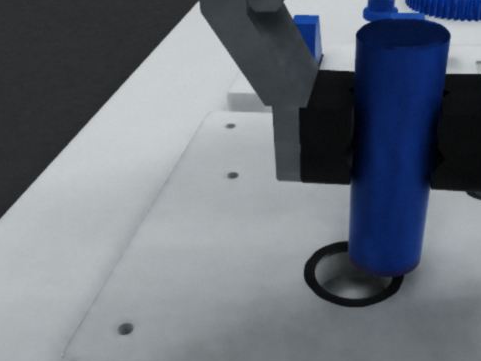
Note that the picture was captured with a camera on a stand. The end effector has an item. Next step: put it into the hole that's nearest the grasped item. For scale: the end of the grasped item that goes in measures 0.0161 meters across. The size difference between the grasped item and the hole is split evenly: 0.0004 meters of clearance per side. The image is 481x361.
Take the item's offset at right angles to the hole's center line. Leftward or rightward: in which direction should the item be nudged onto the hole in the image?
Leftward
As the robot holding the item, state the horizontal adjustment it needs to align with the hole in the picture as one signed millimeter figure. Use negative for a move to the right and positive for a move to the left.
+6 mm
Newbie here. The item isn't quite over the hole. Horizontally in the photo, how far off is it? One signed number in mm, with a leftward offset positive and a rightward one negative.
-6 mm
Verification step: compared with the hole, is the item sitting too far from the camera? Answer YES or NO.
YES
